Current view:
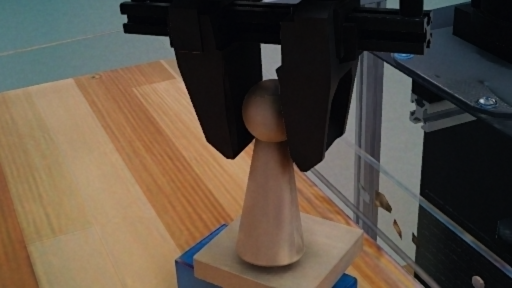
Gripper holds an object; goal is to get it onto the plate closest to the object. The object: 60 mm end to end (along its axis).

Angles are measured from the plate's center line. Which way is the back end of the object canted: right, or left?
It's canted right.
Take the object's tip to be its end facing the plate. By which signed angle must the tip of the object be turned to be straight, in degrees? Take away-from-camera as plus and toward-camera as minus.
+7°
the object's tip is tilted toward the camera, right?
yes
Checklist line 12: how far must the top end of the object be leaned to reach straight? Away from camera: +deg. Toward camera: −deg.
-7°
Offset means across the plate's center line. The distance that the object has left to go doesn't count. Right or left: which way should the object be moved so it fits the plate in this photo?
right
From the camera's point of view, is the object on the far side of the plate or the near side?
The near side
